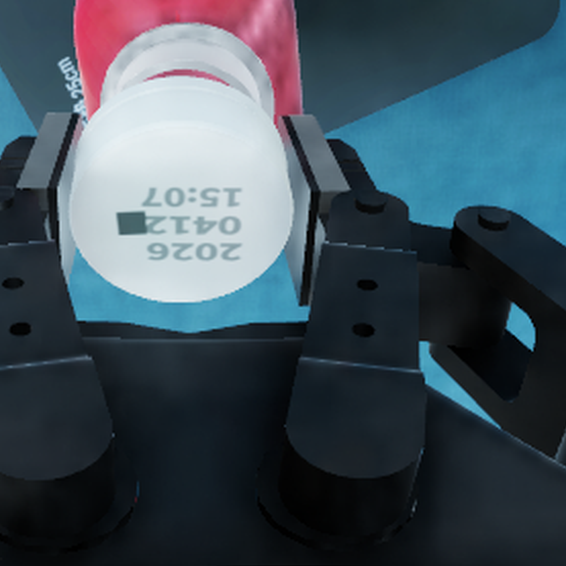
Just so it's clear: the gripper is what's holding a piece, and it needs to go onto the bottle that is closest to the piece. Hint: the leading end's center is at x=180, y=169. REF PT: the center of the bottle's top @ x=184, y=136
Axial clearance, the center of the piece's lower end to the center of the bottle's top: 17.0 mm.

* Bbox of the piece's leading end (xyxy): [74, 75, 284, 251]
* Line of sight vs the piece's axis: 34 degrees
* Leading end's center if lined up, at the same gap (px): x=180, y=171
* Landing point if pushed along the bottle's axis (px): x=184, y=135
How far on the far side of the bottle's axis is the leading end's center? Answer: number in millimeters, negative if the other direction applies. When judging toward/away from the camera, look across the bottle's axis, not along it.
-0.4
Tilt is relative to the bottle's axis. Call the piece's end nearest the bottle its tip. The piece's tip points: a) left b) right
a
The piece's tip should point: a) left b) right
b
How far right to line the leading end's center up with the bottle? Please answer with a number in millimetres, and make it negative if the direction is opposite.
0.1
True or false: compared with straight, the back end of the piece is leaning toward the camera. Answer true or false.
false
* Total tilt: 9 degrees
